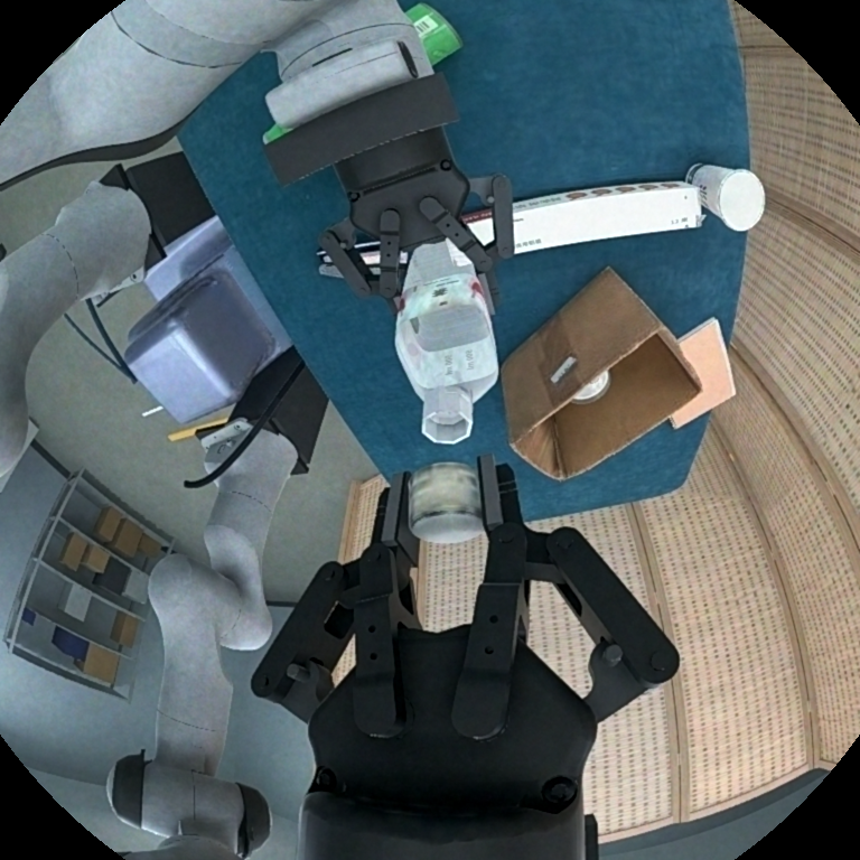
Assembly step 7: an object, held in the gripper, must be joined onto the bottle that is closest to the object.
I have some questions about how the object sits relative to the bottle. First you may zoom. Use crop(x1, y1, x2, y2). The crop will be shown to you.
crop(360, 370, 550, 560)
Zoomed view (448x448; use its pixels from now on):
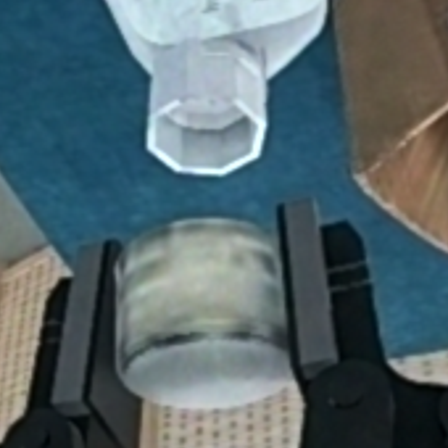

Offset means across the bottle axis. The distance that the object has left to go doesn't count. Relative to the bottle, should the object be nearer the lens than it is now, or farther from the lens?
Farther

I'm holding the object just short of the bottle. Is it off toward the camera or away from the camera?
It's off toward the camera.

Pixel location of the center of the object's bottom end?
(204, 269)

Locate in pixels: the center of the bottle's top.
(205, 136)

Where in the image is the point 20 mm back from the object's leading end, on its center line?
(210, 369)

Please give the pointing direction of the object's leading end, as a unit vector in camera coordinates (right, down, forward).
[-0.02, -0.76, 0.65]

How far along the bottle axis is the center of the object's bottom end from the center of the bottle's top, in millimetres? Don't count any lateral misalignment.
38.9 mm

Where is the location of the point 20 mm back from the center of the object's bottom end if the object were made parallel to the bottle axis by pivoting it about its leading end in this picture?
(204, 367)

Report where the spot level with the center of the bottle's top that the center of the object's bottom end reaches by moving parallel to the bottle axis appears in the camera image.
(204, 115)
